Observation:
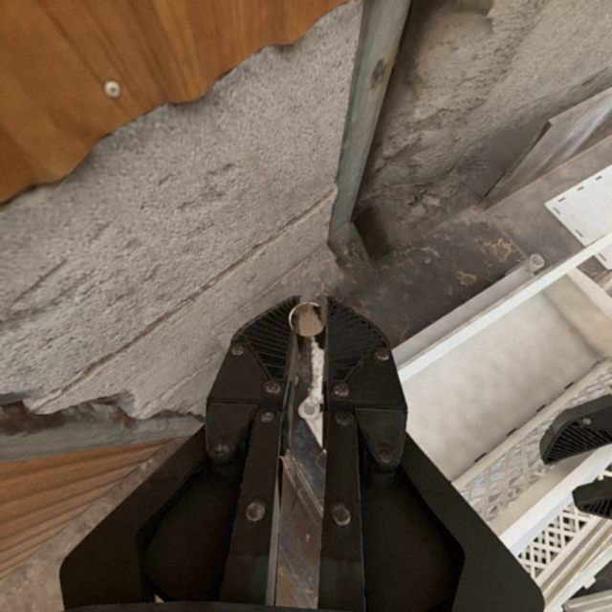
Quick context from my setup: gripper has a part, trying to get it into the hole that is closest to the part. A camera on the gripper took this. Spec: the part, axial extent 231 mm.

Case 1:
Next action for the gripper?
Swing the part's back end 7° right and 3° down in the image, pivoting on its leading end. Move the part 2.2 mm left and 8.5 mm down in the image. Then push it straight in.
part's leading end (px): [313, 399]
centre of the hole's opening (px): [310, 407]
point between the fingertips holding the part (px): [313, 317]
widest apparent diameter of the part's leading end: 15 px
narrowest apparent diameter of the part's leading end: 14 px
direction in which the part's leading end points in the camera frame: [0.03, 0.41, 0.91]
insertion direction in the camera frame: [-0.09, 0.35, 0.93]

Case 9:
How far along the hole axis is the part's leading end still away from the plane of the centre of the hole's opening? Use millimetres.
Hard to tell from nearly end-on: probably 0 to 33 mm. A side view would help.
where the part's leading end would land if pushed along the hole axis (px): [312, 399]
